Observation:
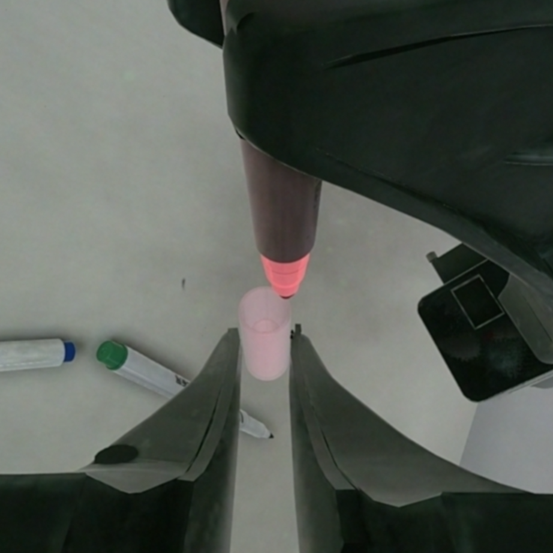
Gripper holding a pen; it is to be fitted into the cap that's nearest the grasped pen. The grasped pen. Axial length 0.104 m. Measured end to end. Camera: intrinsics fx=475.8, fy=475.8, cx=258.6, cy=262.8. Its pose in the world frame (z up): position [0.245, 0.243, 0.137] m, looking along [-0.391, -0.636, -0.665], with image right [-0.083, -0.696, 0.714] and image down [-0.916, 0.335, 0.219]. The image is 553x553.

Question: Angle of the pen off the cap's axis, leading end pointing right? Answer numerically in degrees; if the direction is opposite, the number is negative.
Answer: 1
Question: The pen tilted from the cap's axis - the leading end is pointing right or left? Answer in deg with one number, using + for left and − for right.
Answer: -1
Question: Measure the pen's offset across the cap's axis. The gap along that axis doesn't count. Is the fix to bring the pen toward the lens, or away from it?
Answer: Toward the lens, 2 mm.
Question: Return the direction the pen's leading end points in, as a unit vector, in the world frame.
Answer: [-0.78, -0.44, -0.45]
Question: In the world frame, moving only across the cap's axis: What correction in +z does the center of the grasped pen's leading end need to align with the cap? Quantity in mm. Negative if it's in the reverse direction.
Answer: -3
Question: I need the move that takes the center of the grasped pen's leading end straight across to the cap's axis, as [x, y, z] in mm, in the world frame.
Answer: [-1.1, 4.9, -2.7]
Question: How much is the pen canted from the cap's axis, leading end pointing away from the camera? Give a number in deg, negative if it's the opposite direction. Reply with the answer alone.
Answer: 0
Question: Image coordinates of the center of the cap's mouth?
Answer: (264, 310)
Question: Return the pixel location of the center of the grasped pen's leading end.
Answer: (286, 295)
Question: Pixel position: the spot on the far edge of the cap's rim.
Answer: (265, 289)
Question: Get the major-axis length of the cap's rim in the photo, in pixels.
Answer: 46 px
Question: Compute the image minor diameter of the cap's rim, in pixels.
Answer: 42 px
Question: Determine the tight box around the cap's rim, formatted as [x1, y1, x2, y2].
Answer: [241, 289, 287, 331]
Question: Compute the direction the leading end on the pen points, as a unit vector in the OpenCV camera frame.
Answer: [0.05, 0.47, 0.88]
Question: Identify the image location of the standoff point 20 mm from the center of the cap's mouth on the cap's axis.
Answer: (262, 271)
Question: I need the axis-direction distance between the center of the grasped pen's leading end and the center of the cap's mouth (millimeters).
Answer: 3 mm
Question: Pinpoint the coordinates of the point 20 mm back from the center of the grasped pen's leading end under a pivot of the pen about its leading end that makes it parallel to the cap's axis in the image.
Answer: (289, 253)
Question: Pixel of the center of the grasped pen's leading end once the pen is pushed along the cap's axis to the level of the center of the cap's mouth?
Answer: (286, 301)
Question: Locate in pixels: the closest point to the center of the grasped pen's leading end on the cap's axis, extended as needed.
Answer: (264, 304)
